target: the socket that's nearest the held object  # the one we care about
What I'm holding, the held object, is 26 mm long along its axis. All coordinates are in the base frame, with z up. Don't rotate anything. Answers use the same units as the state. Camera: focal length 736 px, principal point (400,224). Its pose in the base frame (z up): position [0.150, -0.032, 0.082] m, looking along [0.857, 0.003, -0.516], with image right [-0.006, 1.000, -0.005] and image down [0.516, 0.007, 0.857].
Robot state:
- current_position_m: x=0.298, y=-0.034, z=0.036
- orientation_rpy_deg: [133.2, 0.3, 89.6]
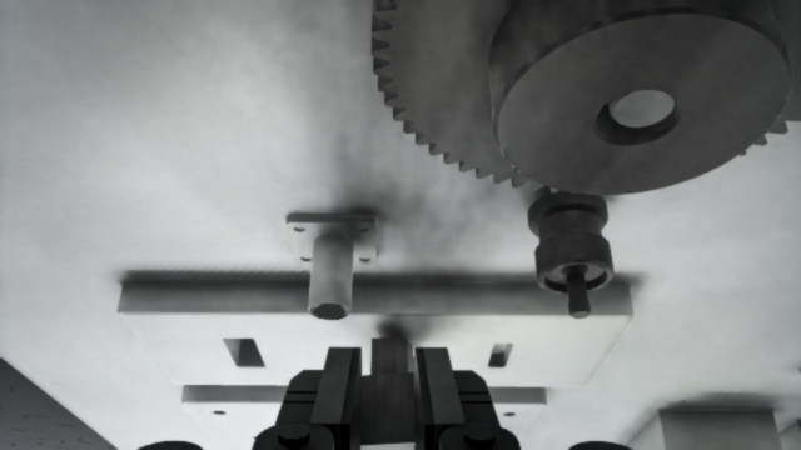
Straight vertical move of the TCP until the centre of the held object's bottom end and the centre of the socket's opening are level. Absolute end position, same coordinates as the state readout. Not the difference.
x=0.298, y=-0.034, z=0.033
